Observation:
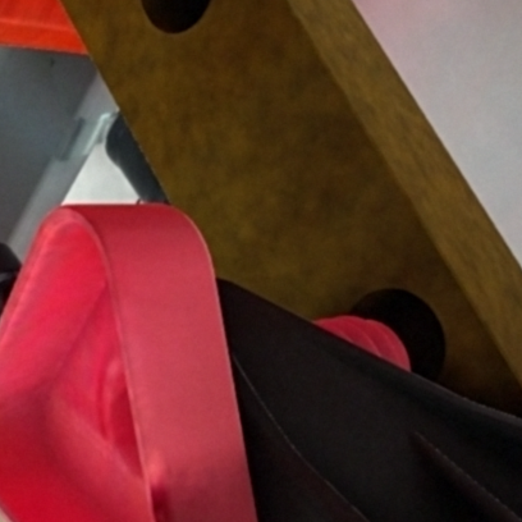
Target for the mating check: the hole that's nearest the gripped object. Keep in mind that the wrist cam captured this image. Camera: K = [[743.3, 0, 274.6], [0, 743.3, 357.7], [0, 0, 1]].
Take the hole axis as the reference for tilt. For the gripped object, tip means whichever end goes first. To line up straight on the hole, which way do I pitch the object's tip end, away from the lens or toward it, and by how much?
Away from the lens, 10°
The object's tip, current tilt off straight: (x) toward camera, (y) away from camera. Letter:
x
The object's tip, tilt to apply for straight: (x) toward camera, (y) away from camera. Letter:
y
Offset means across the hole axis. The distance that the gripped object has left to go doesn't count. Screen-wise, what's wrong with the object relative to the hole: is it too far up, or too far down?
It's too far down on the screen.
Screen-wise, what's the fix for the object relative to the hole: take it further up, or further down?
Take it further up on the screen.
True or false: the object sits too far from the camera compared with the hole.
True
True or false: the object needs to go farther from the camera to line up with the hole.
False
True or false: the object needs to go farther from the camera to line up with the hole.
False
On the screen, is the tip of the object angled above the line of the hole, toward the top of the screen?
No
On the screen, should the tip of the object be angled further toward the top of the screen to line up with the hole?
Yes
